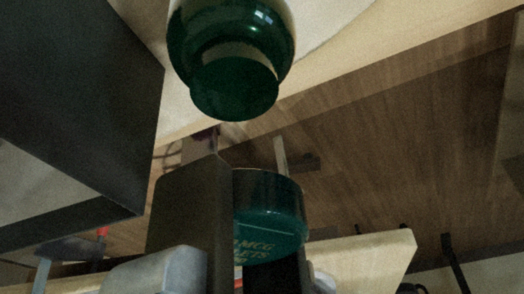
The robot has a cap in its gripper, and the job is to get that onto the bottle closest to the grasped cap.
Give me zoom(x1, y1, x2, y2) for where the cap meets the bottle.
zoom(120, 24, 390, 294)
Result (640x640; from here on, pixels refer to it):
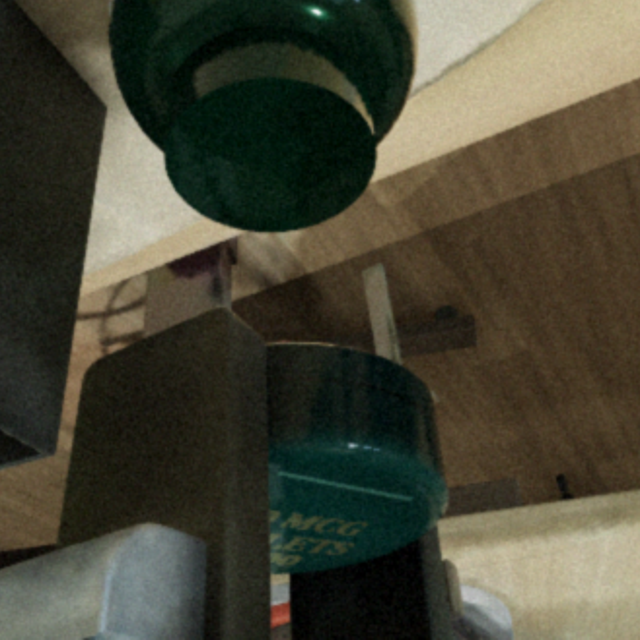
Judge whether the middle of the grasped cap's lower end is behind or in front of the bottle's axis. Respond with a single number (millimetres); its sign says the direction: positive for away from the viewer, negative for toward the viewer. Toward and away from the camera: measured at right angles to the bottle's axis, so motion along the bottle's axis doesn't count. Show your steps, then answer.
Leading end at (285, 422), bottle at (271, 163)
Gap along the axis ≈ 34.2 mm
Pushed straight on, it lands at (276, 231)
Its miss has a component of 68.2 px away from the viewer
Scale that way ≈ 4.56 px/mm
Offset = 68.2 / 4.56 = 15.0 mm
So: 15.0
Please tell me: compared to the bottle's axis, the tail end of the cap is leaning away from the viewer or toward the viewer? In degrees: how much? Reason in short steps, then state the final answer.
If it were straight, the cap would be seen about 62° from end-on
It's seen about 62° from end-on
Its tail end leans 62 - 62 = 0°
So: 0°
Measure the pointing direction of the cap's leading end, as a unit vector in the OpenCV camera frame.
[-0.08, -0.79, 0.61]
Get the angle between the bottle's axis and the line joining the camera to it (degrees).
44
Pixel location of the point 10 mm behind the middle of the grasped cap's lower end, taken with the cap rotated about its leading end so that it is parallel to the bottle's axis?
(289, 493)
